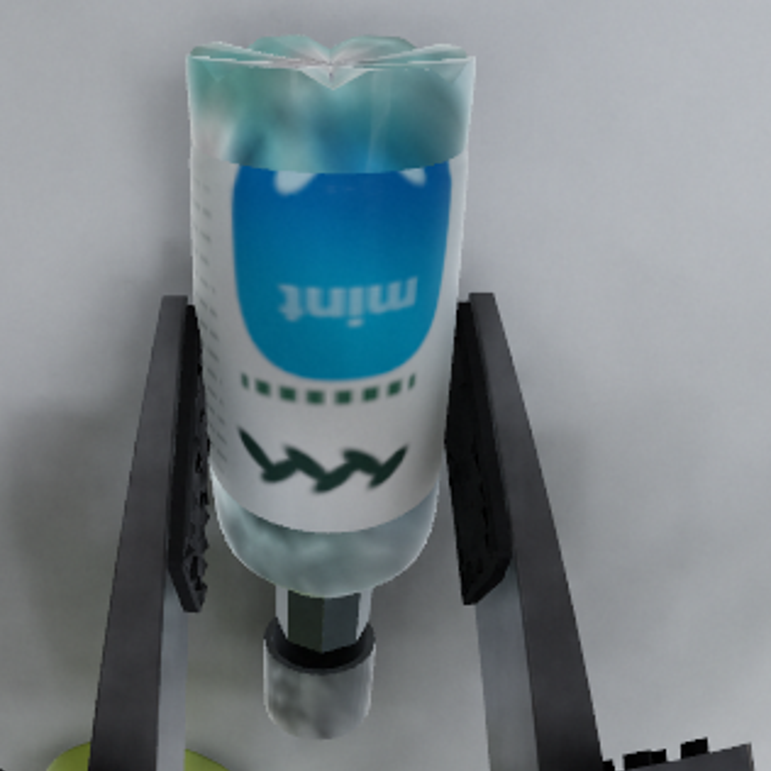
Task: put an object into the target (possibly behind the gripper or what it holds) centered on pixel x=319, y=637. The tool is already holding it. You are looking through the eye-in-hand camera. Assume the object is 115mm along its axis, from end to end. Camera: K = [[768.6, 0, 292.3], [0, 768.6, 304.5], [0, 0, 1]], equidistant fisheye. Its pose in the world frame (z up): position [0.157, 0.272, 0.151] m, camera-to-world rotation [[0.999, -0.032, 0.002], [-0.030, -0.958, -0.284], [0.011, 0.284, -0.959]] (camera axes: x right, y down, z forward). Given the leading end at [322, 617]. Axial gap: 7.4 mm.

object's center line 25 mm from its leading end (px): [324, 534]
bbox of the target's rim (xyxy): [273, 607, 367, 669]
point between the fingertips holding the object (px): [327, 343]
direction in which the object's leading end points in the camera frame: [0.01, 0.90, 0.44]
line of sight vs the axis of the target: 48 degrees
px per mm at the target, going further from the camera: 2.9
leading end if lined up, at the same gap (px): [320, 612]
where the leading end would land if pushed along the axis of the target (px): [321, 642]
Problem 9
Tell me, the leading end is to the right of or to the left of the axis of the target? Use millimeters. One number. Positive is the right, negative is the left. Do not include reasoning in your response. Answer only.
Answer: 0.5
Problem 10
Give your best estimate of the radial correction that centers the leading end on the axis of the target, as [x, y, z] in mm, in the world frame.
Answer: [-0.4, 0.0, -1.9]
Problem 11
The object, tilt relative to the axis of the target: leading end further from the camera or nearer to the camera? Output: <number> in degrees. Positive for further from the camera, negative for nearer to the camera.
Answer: 9
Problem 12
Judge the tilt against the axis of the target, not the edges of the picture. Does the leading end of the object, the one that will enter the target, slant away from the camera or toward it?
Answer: away
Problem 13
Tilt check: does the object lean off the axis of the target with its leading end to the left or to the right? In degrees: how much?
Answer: 0 degrees
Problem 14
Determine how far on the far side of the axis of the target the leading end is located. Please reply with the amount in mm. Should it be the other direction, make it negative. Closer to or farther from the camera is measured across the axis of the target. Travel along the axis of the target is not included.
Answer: -1.9
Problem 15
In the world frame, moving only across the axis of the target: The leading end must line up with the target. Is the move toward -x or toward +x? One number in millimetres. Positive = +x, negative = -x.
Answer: -0.4
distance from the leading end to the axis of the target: 2.0 mm
